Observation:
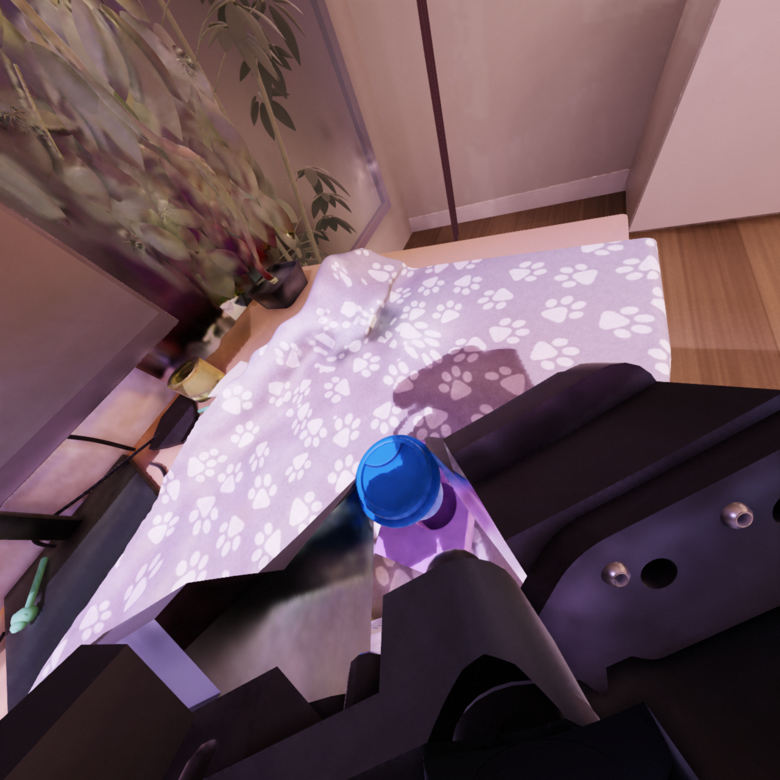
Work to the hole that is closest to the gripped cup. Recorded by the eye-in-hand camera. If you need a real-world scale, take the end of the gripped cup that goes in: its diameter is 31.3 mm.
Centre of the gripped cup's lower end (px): (419, 493)
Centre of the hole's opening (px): (430, 500)
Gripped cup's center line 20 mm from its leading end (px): (408, 485)
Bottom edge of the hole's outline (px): (432, 529)
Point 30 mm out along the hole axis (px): (417, 491)
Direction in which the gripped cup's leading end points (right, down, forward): [0.36, 0.51, 0.78]
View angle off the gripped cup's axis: 18°
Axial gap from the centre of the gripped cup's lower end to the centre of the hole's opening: 25.0 mm
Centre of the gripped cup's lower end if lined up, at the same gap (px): (419, 493)
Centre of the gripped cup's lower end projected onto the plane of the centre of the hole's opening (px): (429, 500)

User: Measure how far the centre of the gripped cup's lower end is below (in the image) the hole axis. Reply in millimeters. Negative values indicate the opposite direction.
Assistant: -0.1

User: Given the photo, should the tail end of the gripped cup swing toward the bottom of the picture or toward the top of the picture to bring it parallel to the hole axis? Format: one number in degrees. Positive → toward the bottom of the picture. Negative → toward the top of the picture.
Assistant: 0
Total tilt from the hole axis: 0°
